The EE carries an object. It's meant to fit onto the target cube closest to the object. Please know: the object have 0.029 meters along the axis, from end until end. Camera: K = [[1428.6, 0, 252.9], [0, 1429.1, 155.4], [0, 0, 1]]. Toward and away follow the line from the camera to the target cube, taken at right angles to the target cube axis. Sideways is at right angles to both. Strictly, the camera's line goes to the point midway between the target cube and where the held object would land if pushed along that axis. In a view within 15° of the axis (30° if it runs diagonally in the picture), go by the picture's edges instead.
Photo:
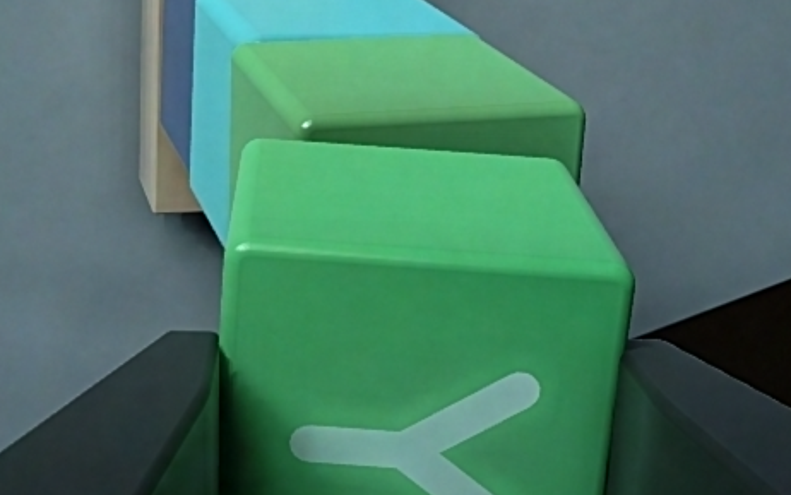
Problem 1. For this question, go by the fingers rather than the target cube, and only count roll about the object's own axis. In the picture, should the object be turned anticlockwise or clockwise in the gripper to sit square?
anticlockwise
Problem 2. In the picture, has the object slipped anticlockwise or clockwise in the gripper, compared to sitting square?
clockwise
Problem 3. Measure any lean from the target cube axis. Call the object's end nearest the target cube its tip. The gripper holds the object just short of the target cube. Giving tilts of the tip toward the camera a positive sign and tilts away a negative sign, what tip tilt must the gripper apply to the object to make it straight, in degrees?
+13°
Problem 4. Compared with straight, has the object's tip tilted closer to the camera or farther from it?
Farther from the camera.
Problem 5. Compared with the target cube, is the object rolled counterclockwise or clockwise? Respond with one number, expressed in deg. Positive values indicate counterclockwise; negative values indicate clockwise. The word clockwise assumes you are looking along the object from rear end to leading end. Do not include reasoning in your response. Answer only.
-3
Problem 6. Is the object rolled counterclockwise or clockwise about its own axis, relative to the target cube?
clockwise
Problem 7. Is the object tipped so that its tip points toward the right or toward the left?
Its tip points toward the right.
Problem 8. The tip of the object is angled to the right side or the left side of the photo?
It is angled to the right side.
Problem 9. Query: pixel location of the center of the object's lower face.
(391, 297)
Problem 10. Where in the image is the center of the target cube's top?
(439, 254)
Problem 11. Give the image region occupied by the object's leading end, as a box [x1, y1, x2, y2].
[224, 133, 568, 452]
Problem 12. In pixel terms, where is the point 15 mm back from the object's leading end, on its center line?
(401, 363)
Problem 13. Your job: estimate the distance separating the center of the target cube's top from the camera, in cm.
14.0 cm
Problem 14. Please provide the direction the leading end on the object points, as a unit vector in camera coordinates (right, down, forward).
[0.04, -0.27, 0.96]
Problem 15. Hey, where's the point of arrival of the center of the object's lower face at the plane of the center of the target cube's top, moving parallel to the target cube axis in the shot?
(371, 271)
